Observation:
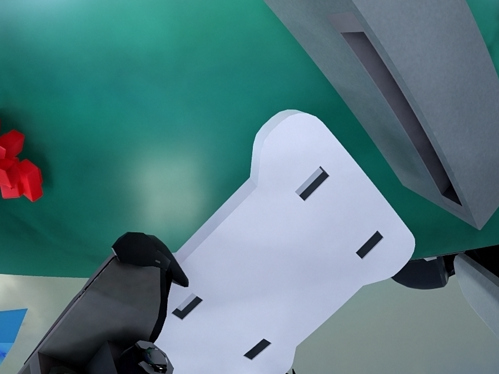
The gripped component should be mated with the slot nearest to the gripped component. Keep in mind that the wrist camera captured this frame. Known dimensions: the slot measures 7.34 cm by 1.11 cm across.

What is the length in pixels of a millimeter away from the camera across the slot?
1.2
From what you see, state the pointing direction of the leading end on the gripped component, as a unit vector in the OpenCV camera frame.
[0.70, -0.71, -0.03]
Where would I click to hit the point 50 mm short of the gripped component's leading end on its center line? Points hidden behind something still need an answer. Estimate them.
(257, 288)
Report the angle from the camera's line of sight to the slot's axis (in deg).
68°
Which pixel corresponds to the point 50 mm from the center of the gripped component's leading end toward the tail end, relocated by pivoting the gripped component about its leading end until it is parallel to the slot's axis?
(258, 289)
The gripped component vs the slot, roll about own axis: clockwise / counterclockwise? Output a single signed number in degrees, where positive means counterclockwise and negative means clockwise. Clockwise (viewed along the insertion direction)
5
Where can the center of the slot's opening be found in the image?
(414, 130)
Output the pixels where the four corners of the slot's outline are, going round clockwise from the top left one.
(340, 32), (363, 31), (462, 206), (441, 195)
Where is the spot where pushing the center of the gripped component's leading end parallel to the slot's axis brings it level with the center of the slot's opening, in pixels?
(406, 138)
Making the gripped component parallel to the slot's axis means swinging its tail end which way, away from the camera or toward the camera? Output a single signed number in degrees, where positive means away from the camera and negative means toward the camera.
-1
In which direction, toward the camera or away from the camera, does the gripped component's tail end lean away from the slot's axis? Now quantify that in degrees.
Away, 1°
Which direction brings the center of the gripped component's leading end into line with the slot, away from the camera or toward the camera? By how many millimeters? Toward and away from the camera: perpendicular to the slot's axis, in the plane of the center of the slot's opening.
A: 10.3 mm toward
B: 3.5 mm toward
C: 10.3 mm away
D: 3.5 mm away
A
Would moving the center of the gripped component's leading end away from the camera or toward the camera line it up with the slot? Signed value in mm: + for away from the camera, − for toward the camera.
-10.3
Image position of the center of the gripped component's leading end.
(367, 180)
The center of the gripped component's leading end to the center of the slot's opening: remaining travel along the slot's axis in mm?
19.8 mm
